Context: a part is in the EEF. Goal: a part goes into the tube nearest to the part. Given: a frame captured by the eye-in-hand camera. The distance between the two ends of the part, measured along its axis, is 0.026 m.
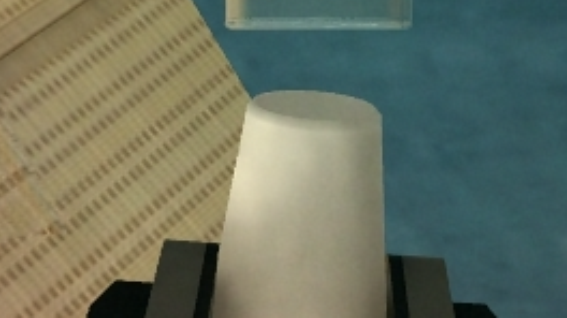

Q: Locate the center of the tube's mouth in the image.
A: (318, 29)
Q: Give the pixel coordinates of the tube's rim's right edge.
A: (402, 29)
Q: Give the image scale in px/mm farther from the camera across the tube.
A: 0.0
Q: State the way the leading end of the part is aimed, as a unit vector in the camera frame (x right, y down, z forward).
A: [0.08, -0.98, -0.16]
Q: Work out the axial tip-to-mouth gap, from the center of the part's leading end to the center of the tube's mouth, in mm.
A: 8.5
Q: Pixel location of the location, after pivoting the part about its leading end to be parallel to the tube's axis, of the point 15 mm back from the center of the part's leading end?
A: (314, 238)
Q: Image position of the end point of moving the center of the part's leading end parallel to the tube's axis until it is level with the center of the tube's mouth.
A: (315, 29)
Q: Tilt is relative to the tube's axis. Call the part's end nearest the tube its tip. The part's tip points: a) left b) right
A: b
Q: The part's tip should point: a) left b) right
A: a
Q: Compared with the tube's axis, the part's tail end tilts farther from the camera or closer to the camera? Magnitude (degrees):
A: 10 deg farther
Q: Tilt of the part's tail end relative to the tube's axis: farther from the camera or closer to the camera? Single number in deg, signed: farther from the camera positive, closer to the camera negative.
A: 10
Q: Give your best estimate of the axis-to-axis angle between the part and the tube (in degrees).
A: 11
